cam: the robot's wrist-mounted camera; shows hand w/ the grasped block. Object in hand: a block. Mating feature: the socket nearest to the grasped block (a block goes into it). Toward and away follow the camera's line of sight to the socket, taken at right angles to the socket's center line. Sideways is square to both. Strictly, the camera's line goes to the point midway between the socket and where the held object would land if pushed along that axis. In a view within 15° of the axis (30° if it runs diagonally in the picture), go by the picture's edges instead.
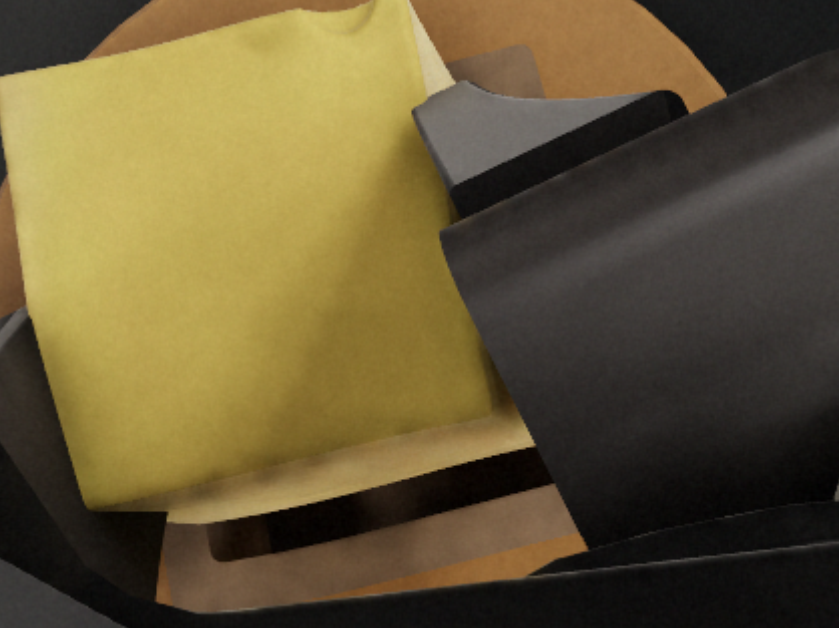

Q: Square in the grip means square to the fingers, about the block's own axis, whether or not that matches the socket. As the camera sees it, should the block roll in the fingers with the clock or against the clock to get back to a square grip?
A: against the clock
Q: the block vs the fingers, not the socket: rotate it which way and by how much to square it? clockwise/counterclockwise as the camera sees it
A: counterclockwise, 11°
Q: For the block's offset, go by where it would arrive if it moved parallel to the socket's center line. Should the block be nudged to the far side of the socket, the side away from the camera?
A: No
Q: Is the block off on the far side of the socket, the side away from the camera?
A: Yes
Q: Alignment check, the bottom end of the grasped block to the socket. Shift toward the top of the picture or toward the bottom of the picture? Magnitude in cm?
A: 0.03 cm down
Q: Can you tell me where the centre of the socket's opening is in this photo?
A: (358, 324)
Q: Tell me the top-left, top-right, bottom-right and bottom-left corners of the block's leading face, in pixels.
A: (135, 179), (466, 89), (553, 446), (198, 530)
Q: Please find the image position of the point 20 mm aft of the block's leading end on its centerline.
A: (278, 273)
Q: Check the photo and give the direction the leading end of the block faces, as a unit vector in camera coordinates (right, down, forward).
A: [0.22, 0.25, 0.94]
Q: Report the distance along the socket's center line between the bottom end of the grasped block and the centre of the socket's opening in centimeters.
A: Hard to tell from nearly end-on: about 0.00 to 0.90 cm. A look from the side would help.
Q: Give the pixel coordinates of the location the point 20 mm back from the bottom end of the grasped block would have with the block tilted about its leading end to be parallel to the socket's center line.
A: (276, 272)
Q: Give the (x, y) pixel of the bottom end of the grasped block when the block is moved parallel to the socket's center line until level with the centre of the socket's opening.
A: (335, 307)
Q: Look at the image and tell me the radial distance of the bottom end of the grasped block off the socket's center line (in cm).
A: 0.28
